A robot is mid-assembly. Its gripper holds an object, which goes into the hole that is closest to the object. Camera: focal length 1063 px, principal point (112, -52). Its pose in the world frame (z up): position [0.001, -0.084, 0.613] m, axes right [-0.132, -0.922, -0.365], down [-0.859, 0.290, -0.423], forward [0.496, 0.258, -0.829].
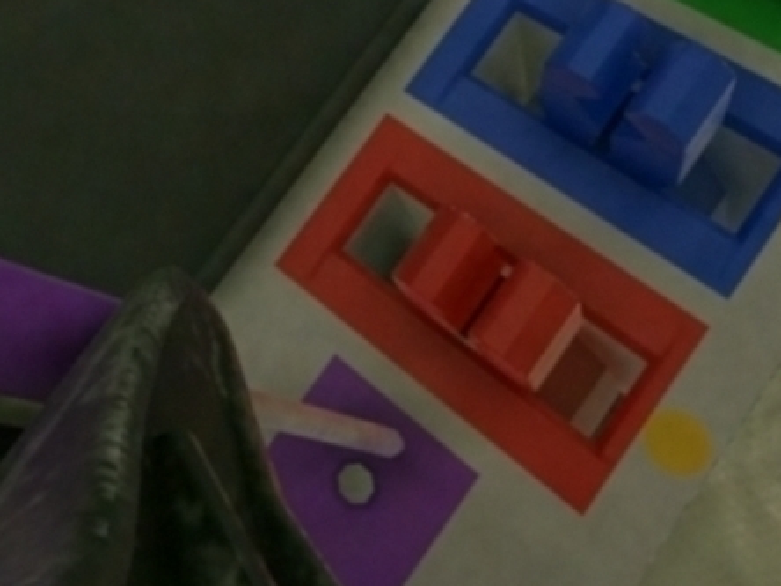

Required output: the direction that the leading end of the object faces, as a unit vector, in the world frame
[-0.11, -0.26, -0.96]
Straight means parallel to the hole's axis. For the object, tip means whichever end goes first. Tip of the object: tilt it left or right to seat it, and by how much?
Left by 16°
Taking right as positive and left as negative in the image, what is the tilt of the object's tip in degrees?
16°
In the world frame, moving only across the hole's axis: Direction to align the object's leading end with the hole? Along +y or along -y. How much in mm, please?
+y, 10.6 mm
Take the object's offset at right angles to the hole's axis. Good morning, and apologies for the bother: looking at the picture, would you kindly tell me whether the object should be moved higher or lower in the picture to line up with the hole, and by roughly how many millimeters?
Lower, by 6.7 mm
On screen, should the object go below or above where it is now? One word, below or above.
below
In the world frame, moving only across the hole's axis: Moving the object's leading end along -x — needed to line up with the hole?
Yes
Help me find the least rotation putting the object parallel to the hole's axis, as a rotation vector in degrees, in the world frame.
[15, -6, 0]
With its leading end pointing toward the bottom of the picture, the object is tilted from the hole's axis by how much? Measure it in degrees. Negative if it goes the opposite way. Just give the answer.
4
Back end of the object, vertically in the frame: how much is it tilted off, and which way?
4°, up
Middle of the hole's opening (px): (353, 483)
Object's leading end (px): (397, 444)
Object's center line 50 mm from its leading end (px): (266, 410)
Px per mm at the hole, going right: 5.1
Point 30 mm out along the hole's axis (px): (322, 482)
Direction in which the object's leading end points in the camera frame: [0.60, 0.43, 0.68]
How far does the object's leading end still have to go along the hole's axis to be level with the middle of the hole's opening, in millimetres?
Unclear from nearly end-on: roughly 0 to 19 mm. A look from the side would settle it.
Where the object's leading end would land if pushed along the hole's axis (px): (399, 445)
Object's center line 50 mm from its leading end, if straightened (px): (351, 432)
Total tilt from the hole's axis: 16 degrees
